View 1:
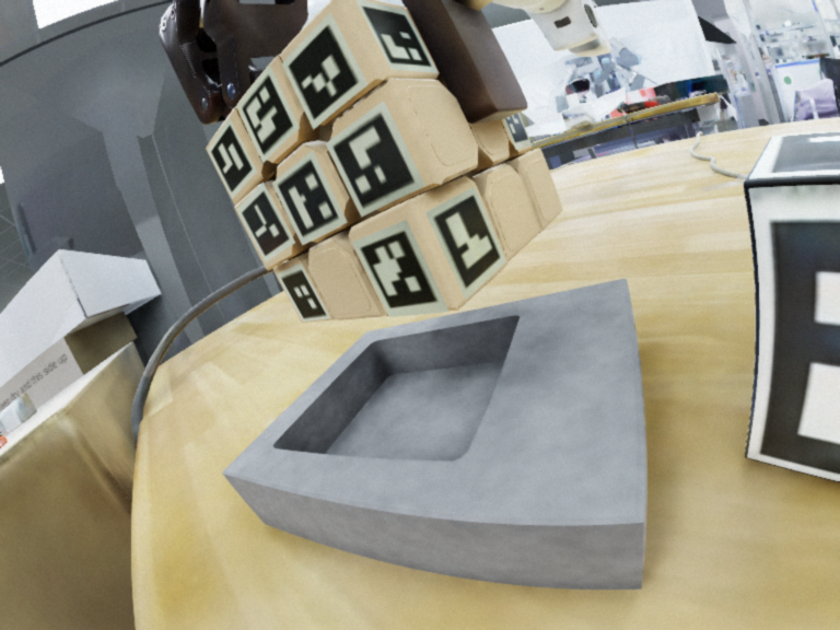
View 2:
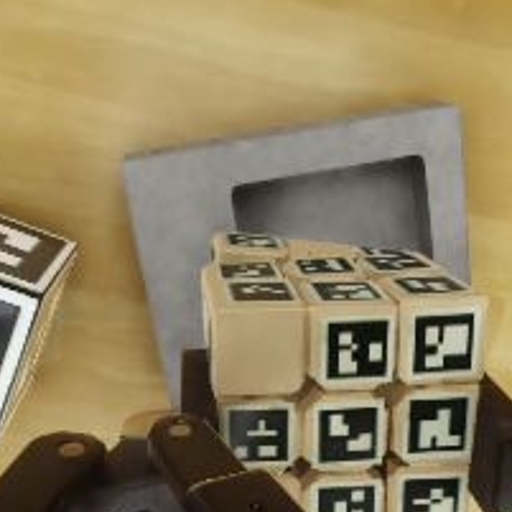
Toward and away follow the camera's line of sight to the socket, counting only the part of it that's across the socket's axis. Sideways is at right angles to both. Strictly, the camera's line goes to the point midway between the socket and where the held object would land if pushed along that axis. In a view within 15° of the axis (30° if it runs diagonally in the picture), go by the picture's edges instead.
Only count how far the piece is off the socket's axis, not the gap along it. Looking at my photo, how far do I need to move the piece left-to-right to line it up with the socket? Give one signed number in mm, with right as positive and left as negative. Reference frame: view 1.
-20.4 mm
